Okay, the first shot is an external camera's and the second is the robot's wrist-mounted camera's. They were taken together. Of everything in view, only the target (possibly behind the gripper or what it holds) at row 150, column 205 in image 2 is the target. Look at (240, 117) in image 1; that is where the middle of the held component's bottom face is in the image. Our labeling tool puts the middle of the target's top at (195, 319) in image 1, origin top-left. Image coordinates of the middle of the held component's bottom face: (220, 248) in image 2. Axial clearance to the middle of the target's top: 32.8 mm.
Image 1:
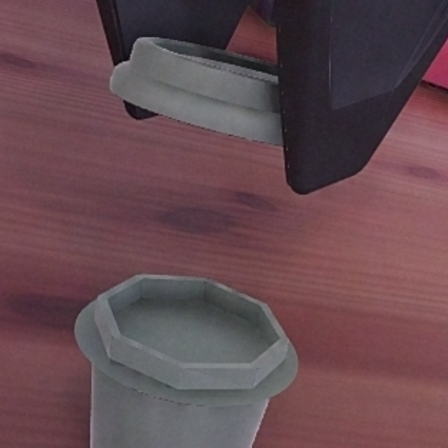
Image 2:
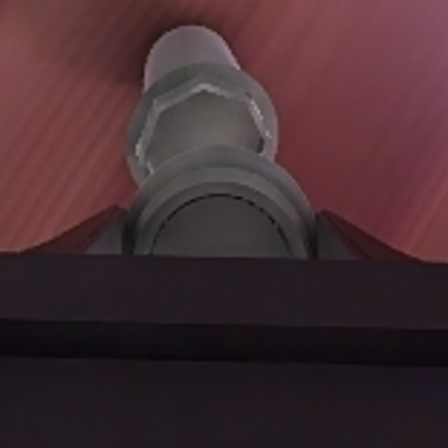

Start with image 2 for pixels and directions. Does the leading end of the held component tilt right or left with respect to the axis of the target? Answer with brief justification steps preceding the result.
Leading end at (220, 248)
10 mm back along its center line: (219, 286)
If it were straight, that would be at (228, 291)
The difference has a component of 7.2 px left
At about 6.05 px/mm, that's 7.2 / 6.05 = 1.2 mm
Its tail end leans asin(1.2 / 10) = 7° that way, so its leading end points right
So: Right

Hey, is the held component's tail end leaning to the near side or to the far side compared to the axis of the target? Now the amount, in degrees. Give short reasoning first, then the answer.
If it were straight, the held component would be seen about 37° from end-on
It's seen about 31° from end-on
Its tail end leans 37 - 31 = 6° to the near side, so its leading end points to the far side
So: Near side, 6°

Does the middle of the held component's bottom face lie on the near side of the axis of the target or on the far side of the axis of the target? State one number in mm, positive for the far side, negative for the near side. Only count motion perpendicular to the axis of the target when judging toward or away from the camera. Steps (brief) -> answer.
Image 2: leading end at (220, 248), target at (205, 150)
Image 1: leading end at (240, 117), target at (195, 319)
Let g be the gap along the axis, d the offset away from image 2's camera, and s the offset to the right in image 2
s ≈ -0.9 mm
In image 2 it looks 15.4 mm out along the axis: 0.53 g + 0.85 d = 15.4
In image 1 it looks 29.8 mm out along the axis: 0.87 g - 0.38 d - 0.3 s = 29.8
Solving: g = 32.9 mm, d = -2.4 mm
So: -2.4

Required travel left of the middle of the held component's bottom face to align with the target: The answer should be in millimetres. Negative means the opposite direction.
-0.9
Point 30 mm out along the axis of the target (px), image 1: (230, 140)
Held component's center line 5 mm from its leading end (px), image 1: (246, 82)
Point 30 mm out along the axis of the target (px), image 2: (224, 246)
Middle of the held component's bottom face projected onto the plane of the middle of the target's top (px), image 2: (199, 142)
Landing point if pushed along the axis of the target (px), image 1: (200, 313)
